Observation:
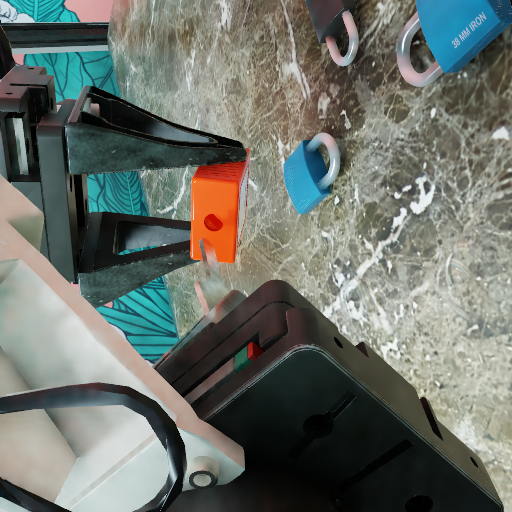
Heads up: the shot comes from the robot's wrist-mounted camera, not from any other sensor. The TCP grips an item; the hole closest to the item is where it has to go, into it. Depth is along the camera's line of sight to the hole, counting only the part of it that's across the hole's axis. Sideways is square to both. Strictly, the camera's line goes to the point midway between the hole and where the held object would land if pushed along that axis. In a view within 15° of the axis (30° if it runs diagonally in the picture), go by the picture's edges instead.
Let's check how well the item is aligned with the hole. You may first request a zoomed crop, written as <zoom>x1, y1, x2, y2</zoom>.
<zoom>150, 180, 260, 290</zoom>
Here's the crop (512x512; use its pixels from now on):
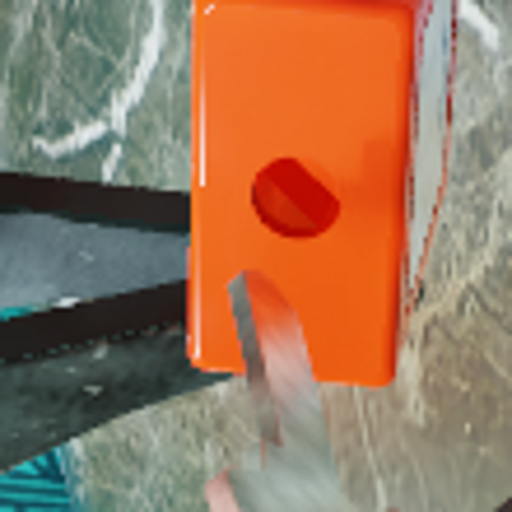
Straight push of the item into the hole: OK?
Not yet. Tilt the item's tail end 18° to the left, pivoting on its leading end. Shift the item 3.4 mm nearer to the camera. Then push it straight in.
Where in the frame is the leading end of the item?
(258, 282)
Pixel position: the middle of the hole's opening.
(296, 198)
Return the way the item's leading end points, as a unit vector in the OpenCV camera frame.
[-0.19, -0.57, 0.80]
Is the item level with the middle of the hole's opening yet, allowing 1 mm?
No
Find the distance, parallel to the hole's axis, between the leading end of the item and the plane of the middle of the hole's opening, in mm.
11.5 mm
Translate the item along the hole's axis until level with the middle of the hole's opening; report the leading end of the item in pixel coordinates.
(280, 226)
